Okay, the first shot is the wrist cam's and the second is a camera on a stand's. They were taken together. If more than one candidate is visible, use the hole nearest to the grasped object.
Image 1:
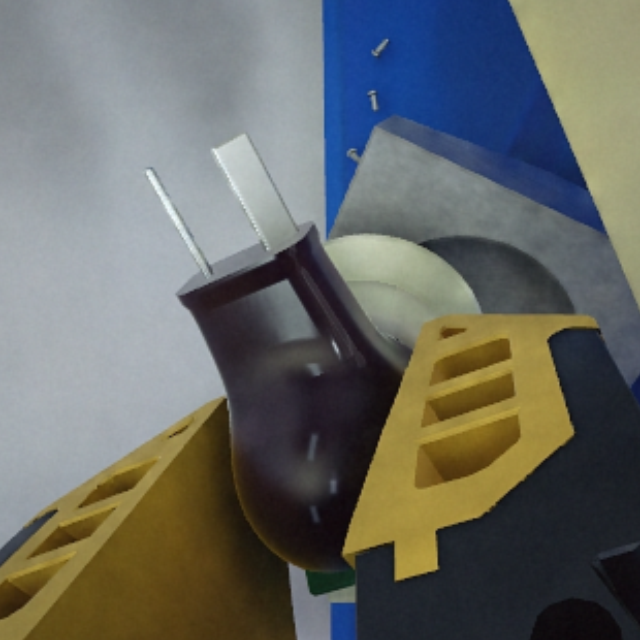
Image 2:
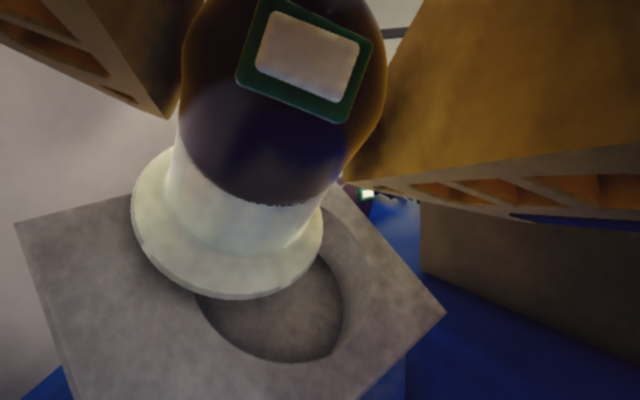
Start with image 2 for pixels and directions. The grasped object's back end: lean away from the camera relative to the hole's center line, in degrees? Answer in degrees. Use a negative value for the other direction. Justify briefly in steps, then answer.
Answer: If it were straight, the grasped object would be seen about 38° from end-on
It's seen about 34° from end-on
Its back end leans 38 - 34 = 4° toward the camera, so its leading end points away from the camera
Final answer: -4
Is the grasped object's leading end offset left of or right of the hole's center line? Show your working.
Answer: Leading end at x=236, y=210, hole at x=288, y=263
Gap along the axis ≈ 4.4 mm
Pushed straight in, it lands at x=233, y=220
Its miss has a component of 67.2 px left
Scale that way ≈ 3.71 px/mm
Offset = 67.2 / 3.71 = 18.1 mm
Final answer: Left
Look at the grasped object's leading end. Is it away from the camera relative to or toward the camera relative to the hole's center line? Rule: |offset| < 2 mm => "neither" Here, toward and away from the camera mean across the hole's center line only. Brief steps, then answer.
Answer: Image 2: leading end at x=236, y=210, hole at x=288, y=263
Image 1: leading end at x=372, y=340, hole at x=463, y=346
Let g be the gap along the axis, d the offset away from image 2's camera, and s the offset to the right in image 2
s ≈ -18.1 mm
In image 2 it looks 5.4 mm out along the axis: 0.55 g + 0.82 d + 0.15 s = 5.4
In image 1 it looks 2.7 mm out along the axis: 0.42 g - 0.83 d - 0.36 s = 2.7
Solving: g = 4.5 mm, d = 6.9 mm
Final answer: Away
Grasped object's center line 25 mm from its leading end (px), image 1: x=356, y=401
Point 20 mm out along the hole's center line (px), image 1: x=455, y=388
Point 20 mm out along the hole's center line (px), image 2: x=312, y=220
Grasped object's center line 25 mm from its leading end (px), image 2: x=261, y=148
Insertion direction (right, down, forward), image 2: [-0.34, 0.62, 0.70]
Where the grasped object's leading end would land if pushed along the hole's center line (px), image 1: x=376, y=332
